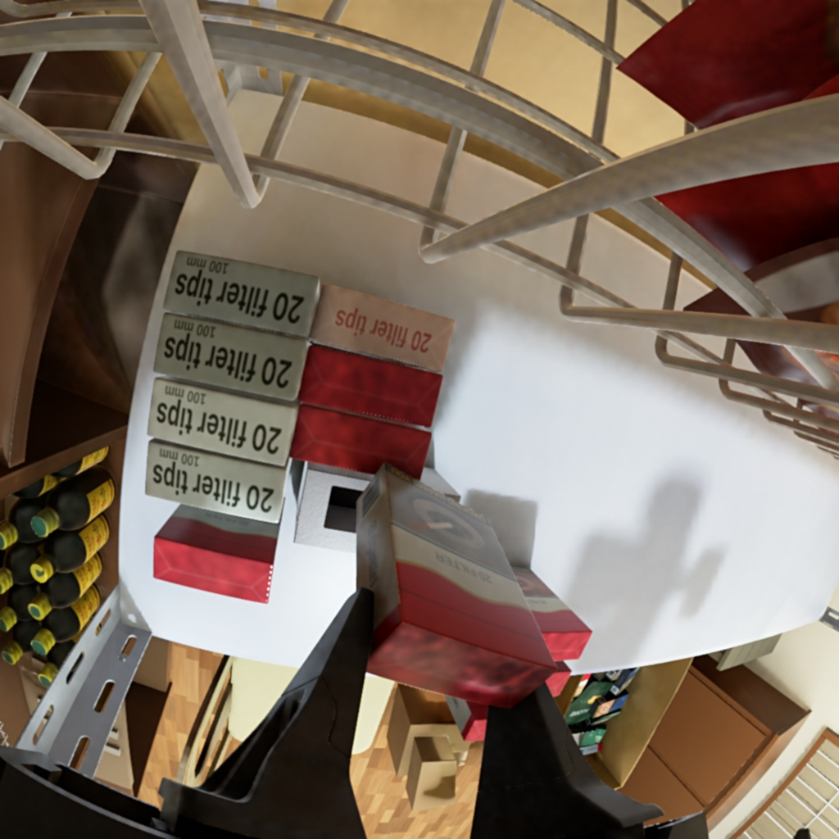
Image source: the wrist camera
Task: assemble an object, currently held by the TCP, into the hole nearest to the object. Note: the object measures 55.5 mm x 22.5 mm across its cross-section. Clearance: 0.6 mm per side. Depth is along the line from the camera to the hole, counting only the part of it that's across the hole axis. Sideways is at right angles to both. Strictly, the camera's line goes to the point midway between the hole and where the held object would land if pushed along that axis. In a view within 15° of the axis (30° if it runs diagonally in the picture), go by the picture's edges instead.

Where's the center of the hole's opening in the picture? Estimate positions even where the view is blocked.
(381,516)
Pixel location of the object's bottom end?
(424,510)
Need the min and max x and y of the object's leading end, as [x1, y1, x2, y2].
[355, 460, 488, 552]
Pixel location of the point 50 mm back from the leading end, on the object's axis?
(443,587)
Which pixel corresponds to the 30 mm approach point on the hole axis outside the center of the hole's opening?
(391,541)
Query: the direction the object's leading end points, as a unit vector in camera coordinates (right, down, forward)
[-0.12, -0.34, 0.93]
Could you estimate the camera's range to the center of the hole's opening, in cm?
21.9 cm
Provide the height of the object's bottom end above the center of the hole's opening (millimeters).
33 mm
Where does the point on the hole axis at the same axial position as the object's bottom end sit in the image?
(393,544)
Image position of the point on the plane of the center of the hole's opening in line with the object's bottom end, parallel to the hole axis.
(408,486)
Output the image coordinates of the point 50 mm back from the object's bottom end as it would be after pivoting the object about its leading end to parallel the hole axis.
(461,564)
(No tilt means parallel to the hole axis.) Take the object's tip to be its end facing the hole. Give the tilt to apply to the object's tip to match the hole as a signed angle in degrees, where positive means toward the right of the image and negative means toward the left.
-10°
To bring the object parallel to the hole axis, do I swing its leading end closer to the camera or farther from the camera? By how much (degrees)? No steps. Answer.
farther, 7°
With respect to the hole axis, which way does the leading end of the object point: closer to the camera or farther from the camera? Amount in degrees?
closer, 7°
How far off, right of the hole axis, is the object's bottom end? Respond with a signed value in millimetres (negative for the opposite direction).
19
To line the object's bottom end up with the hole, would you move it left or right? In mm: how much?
left, 19 mm
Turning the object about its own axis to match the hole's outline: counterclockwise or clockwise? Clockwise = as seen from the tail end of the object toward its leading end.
counterclockwise
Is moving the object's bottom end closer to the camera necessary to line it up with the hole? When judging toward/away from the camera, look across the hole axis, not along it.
no
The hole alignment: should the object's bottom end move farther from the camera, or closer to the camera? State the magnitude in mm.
farther, 8 mm
